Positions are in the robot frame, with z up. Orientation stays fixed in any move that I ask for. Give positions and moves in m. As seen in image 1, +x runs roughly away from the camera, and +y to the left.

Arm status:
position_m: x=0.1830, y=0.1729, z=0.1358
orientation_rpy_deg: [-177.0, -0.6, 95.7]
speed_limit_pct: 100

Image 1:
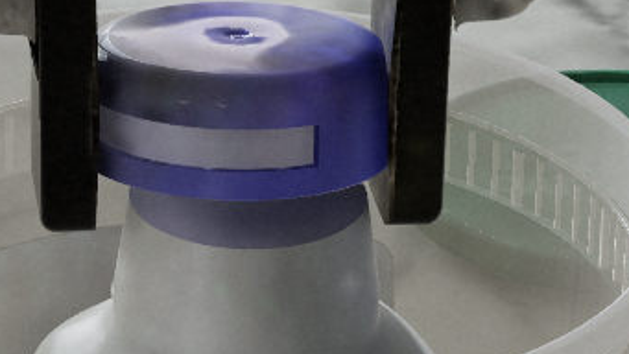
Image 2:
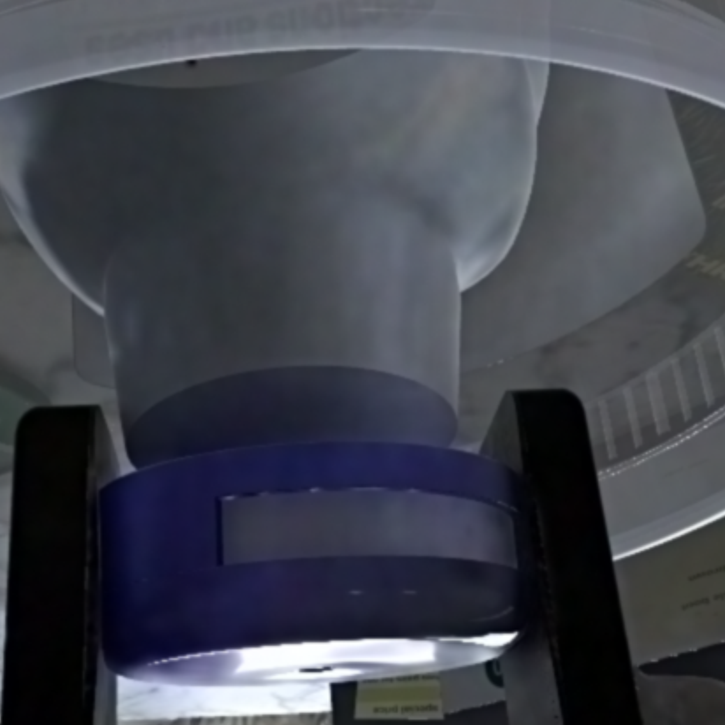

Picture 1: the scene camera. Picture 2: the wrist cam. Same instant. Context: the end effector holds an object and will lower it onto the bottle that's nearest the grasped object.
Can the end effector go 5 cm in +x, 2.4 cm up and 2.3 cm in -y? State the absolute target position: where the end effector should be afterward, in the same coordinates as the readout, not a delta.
x=0.2330, y=0.1499, z=0.1598
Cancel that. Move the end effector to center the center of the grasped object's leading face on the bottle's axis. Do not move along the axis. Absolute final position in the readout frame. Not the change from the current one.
x=0.1783, y=0.1712, z=0.1358
